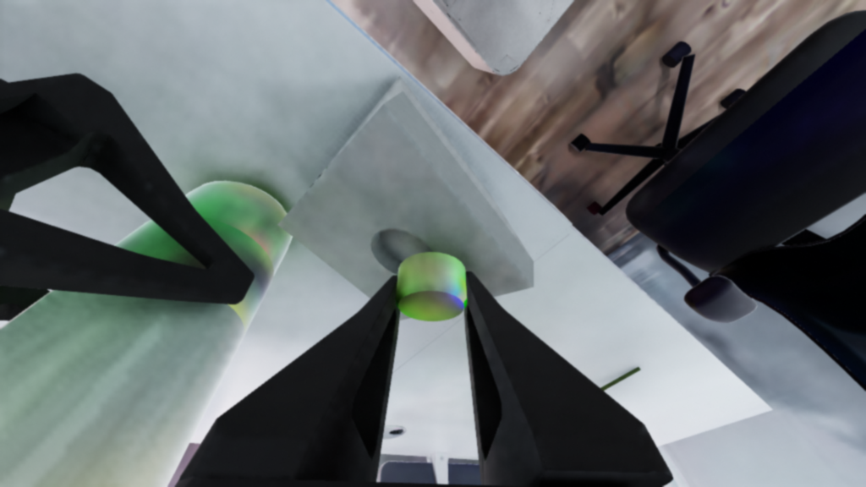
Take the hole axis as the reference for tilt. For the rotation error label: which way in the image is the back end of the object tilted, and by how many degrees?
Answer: Right, 16°
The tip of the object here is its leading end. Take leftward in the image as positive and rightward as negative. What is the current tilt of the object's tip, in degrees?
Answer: 16°
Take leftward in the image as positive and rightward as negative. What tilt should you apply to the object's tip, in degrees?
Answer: -16°
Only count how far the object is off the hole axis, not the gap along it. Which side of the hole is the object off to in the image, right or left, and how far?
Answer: Right, 16.3 mm
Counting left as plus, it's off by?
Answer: -16.3 mm
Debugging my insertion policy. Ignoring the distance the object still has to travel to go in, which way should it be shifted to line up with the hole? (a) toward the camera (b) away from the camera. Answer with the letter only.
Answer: b
